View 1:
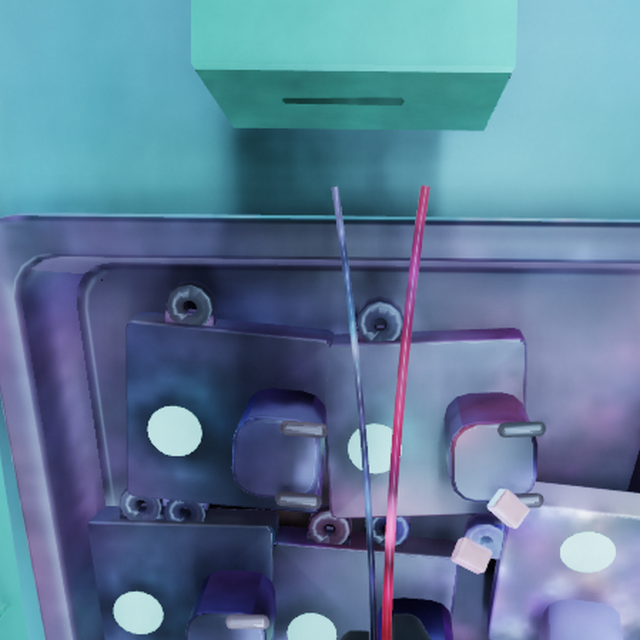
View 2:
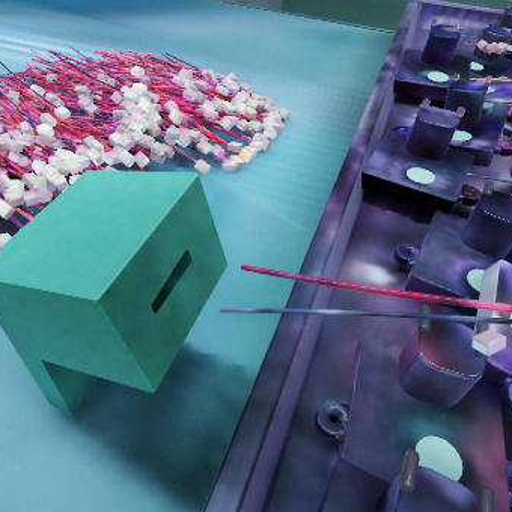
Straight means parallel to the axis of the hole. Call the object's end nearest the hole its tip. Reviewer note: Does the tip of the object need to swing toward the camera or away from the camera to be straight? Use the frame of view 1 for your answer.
The tip needs to swing 3° toward the camera.

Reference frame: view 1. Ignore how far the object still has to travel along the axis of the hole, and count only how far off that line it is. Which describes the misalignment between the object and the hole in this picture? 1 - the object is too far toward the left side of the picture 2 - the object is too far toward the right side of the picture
2

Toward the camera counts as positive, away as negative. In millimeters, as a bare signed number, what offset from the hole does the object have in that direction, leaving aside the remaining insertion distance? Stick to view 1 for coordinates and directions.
-4.9

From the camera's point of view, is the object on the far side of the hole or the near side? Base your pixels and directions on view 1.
The far side

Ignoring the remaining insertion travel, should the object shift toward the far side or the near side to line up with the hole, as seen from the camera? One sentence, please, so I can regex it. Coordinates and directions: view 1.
It should shift toward the near side.
